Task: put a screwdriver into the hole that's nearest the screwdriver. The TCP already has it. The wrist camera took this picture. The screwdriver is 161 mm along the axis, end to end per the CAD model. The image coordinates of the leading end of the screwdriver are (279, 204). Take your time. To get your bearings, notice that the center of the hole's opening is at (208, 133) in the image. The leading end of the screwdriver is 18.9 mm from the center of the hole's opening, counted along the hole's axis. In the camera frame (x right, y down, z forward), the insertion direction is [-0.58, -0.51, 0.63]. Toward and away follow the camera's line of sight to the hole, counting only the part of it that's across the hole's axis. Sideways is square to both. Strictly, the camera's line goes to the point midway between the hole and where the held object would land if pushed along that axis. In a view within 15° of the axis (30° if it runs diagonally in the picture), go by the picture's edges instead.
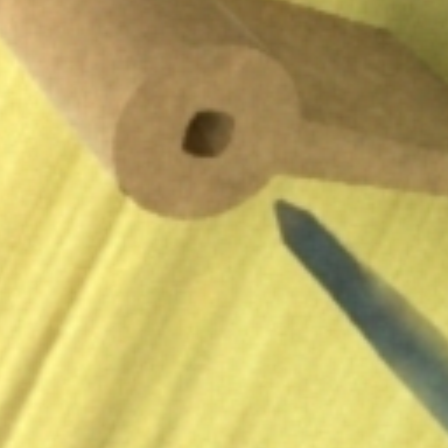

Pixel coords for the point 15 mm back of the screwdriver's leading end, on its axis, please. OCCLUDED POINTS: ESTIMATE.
(352, 282)

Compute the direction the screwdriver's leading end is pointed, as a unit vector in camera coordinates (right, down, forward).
[-0.59, -0.51, 0.63]

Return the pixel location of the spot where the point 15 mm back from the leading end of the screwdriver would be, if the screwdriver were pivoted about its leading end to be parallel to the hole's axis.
(351, 283)

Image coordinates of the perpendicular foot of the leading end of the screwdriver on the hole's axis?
(288, 223)

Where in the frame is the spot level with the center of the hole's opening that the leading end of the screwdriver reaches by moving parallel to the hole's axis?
(199, 115)

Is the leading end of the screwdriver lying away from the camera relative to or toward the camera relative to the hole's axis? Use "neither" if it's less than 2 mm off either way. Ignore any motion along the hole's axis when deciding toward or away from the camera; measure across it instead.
toward
